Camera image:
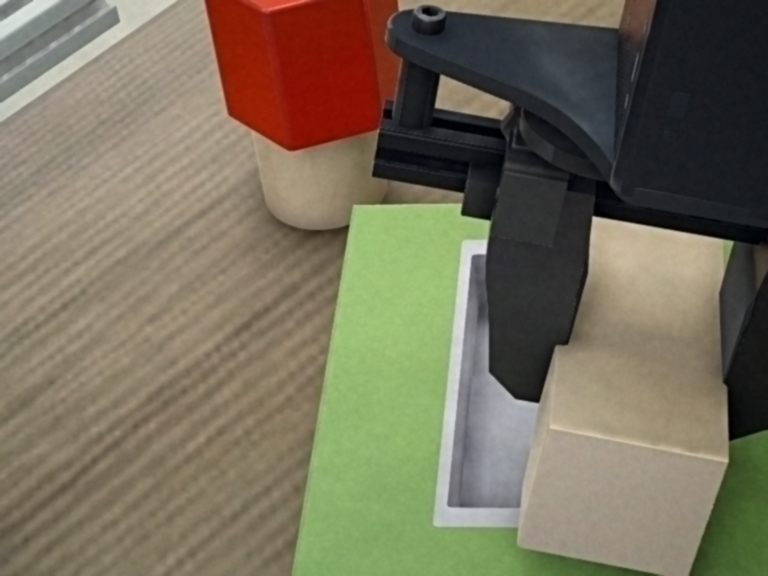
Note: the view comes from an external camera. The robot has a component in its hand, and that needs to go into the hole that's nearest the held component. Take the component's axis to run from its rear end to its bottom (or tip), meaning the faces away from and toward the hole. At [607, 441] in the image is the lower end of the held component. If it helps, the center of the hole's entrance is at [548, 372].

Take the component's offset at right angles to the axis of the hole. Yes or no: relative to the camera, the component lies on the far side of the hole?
No
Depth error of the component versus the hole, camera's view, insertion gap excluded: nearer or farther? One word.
nearer
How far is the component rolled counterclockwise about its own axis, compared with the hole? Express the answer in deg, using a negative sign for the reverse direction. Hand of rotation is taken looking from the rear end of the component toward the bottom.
-2
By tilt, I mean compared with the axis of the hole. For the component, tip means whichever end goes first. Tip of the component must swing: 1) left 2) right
2
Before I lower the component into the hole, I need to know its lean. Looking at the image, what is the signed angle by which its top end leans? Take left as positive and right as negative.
-14°
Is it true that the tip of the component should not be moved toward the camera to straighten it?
Yes
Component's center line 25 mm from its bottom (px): [638, 337]
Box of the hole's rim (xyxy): [446, 252, 639, 509]
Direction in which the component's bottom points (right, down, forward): [-0.14, 0.78, 0.61]
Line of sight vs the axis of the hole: 44 degrees
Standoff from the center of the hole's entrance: 0.98 cm
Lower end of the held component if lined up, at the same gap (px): [546, 337]
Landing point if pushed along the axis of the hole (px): [609, 476]
